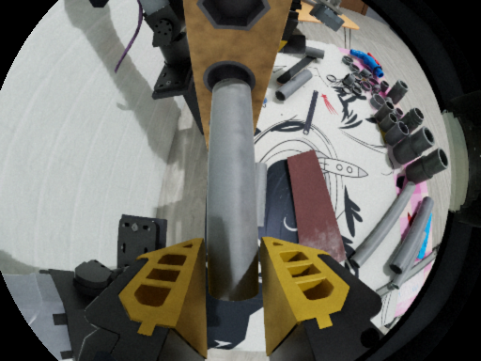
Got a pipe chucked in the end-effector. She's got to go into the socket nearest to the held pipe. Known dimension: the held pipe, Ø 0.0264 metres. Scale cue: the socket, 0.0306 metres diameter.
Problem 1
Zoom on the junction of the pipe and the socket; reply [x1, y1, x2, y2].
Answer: [90, 20, 290, 220]
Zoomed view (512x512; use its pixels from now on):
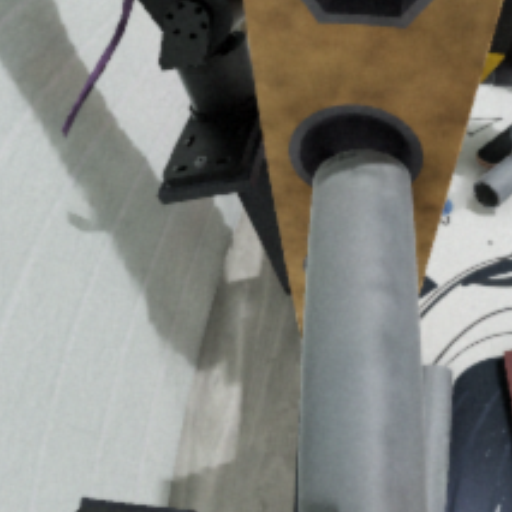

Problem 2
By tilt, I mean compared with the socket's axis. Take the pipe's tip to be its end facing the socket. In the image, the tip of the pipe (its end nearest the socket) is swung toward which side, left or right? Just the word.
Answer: left

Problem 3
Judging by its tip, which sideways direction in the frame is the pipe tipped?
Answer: Left

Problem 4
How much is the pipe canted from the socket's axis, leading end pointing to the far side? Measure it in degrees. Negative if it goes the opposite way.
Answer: -1

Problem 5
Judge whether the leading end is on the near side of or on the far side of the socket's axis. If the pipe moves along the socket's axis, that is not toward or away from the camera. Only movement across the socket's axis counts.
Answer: far side

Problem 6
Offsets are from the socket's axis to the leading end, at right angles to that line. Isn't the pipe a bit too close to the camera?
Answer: No

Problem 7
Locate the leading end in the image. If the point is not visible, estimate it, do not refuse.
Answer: [362, 183]

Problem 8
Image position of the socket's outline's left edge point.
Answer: [299, 151]

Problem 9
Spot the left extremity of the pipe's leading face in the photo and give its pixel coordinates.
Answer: [313, 180]

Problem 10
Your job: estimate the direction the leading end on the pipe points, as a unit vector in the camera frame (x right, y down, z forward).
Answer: [-0.02, -0.97, 0.25]

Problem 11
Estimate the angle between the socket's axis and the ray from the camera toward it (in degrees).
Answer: 42°

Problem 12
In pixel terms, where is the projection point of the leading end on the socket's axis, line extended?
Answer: [353, 168]

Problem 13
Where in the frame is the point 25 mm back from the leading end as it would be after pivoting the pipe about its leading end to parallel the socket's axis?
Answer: [352, 253]

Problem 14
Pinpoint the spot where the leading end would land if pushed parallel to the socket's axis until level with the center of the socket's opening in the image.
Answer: [363, 171]
